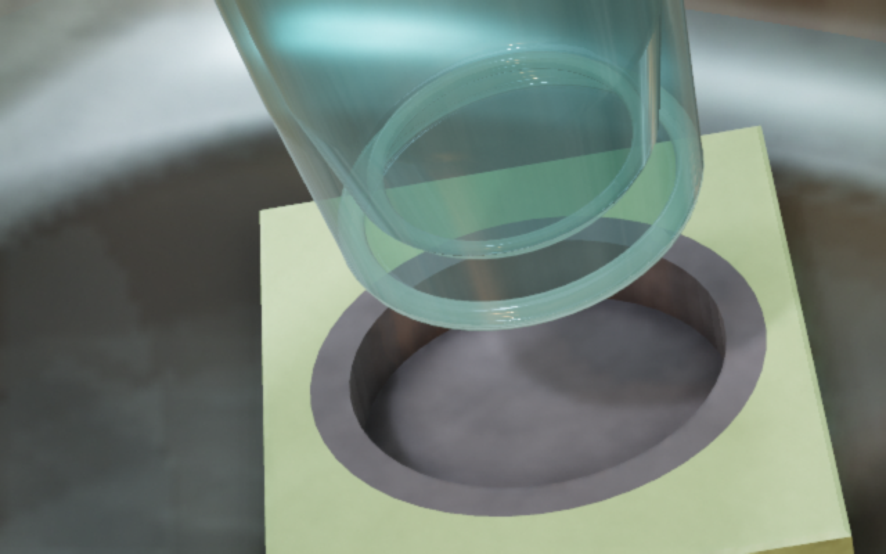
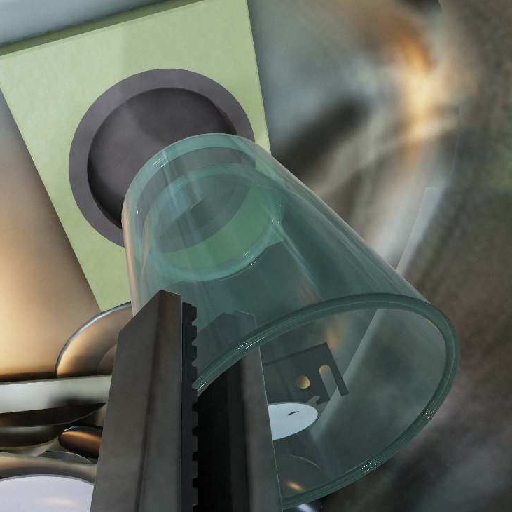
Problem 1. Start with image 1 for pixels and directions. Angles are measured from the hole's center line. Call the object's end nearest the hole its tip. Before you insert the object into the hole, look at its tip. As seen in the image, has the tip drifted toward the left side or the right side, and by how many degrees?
The right side, 5 degrees
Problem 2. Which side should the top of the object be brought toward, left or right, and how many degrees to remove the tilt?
Right, 5°
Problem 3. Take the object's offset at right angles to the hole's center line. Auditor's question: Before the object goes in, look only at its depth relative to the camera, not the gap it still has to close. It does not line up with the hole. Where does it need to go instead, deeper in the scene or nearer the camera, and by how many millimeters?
Deeper in the scene, 3 mm
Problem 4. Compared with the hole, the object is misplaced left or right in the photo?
Right
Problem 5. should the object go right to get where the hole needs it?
no
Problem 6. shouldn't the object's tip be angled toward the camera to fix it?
yes
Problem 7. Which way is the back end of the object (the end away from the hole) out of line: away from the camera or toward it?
Toward it
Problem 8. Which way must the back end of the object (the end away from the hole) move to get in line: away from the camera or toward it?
Away from the camera
